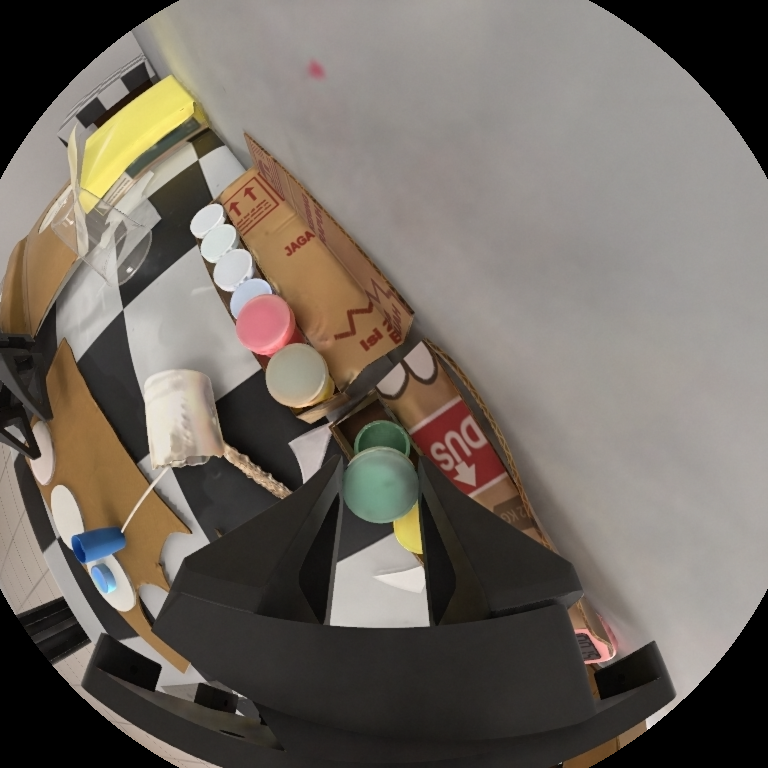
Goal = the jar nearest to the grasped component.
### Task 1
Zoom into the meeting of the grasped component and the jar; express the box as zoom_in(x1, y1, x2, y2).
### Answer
zoom_in(280, 360, 480, 560)
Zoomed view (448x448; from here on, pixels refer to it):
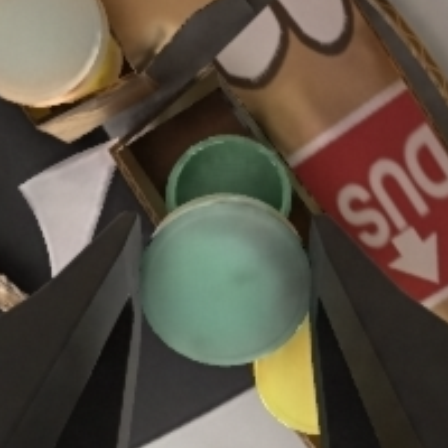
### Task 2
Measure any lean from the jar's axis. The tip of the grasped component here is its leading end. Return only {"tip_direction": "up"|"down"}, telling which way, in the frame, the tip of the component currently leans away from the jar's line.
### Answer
{"tip_direction": "up"}
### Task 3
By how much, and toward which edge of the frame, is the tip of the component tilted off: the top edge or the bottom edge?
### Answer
6° toward the top edge
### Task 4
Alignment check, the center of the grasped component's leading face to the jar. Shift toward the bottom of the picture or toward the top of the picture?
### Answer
Up
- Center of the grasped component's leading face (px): [225, 273]
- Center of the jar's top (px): [228, 198]
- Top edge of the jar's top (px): [228, 135]
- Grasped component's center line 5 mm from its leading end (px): [225, 281]
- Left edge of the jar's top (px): [165, 197]
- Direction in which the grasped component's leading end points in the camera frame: [0.00, 0.04, 1.00]
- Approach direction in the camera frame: [0.00, 0.15, 0.99]
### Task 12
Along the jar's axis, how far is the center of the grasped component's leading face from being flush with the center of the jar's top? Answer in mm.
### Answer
Can't tell exactly when looking along the axis: probably 8 to 23 mm. A look from the side would settle it.
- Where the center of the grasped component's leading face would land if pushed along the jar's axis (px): [226, 264]
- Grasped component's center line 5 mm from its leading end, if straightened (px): [225, 278]
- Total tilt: 6°
